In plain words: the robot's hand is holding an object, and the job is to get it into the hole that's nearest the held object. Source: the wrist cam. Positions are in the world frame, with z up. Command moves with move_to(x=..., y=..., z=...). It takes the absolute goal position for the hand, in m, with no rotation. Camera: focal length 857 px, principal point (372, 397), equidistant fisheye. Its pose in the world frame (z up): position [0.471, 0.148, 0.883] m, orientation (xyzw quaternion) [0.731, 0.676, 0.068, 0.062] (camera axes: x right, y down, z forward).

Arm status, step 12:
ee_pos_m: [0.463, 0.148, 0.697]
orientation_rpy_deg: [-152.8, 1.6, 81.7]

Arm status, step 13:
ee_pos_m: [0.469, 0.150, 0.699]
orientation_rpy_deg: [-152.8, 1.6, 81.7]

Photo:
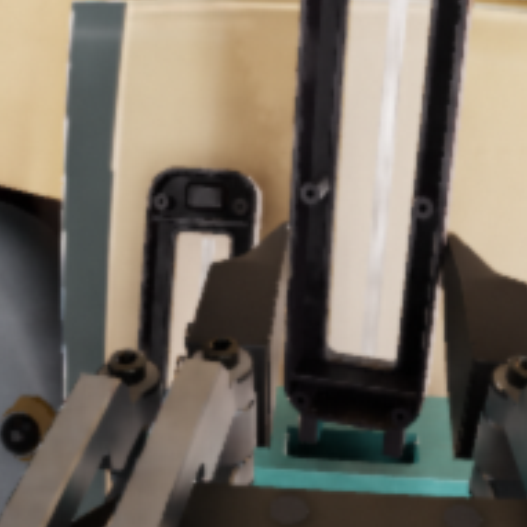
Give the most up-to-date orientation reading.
[-152.8, 1.6, 81.7]
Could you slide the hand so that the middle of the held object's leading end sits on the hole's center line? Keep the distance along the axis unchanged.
move_to(x=0.467, y=0.150, z=0.694)
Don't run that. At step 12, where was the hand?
[0.463, 0.148, 0.697]
